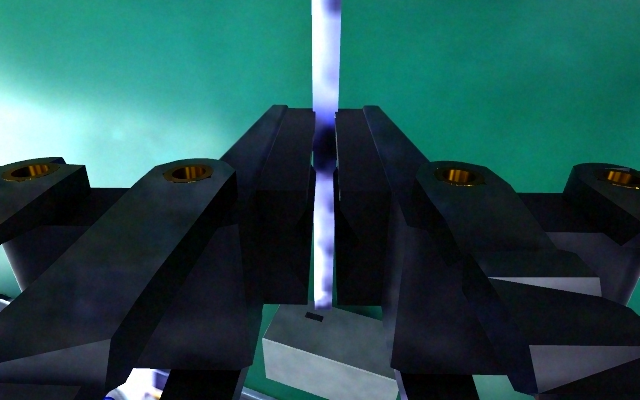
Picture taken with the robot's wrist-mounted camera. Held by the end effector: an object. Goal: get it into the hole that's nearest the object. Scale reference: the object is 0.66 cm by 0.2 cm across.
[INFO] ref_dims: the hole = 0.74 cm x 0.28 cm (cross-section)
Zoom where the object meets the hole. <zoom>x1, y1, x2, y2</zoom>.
<zoom>270, 260, 370, 360</zoom>
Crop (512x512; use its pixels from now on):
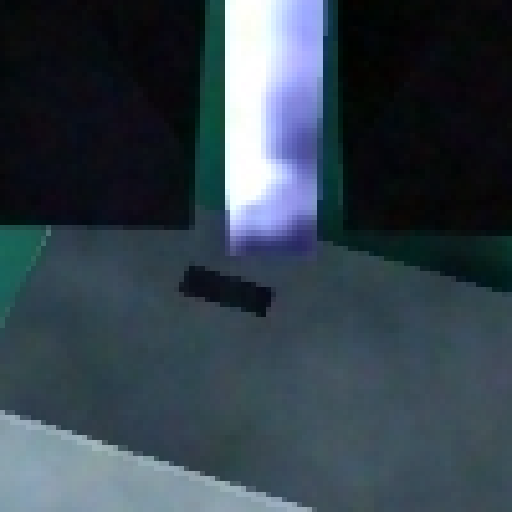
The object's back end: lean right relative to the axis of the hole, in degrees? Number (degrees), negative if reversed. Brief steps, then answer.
Leading end at (272, 245)
20 mm back along its center line: (274, 63)
If it were straight, that would be at (281, 63)
The difference has a component of 6.8 px left
At about 14.25 px/mm, that's 6.8 / 14.25 = 0.5 mm
Its back end leans asin(0.5 / 20) = 1° that way, so its leading end points right
=> -1
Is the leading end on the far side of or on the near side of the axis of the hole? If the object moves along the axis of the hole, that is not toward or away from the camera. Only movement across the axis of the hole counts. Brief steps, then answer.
Leading end at (272, 245), hole at (226, 290)
Gap along the axis ≈ 10.9 mm
Pushed straight in, it lands at (268, 332)
Its miss has a component of 39.6 px to the near side
Scale that way ≈ 10.55 px/mm
Offset = 39.6 / 10.55 = 3.8 mm
=> near side
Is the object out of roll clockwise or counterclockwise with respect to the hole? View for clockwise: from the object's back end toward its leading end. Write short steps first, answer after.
Across its leading end, its midline runs from (229, 243) to (316, 246)
Matched to the hole, that would run from (231, 234) to (314, 256)
So it's rolled about 16° counterclockwise
=> counterclockwise
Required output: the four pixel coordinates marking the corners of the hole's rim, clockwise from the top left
(189, 264), (275, 289), (264, 317), (177, 291)
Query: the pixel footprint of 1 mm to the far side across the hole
10.4
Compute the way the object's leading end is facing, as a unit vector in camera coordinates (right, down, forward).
[0.00, 0.80, 0.59]
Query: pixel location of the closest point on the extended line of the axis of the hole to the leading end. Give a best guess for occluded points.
(229, 203)
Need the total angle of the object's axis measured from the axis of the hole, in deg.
1°
